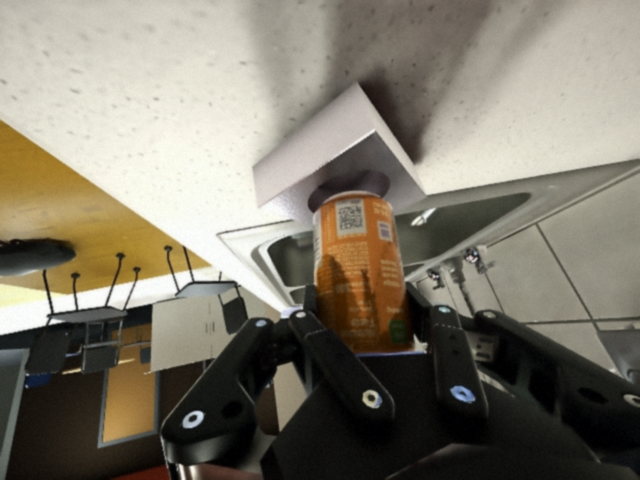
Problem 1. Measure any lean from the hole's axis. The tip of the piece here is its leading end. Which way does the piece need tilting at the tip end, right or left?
Left
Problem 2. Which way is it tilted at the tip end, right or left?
right
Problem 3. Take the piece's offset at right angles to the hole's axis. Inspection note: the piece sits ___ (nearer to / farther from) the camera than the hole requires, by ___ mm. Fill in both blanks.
Farther from, 4.5 mm
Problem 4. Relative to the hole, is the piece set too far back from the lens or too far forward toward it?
Too far back from the lens, 4.5 mm.
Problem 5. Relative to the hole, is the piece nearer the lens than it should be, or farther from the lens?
Farther
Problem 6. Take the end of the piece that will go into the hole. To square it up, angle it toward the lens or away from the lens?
Toward the lens
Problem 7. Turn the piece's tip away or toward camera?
toward
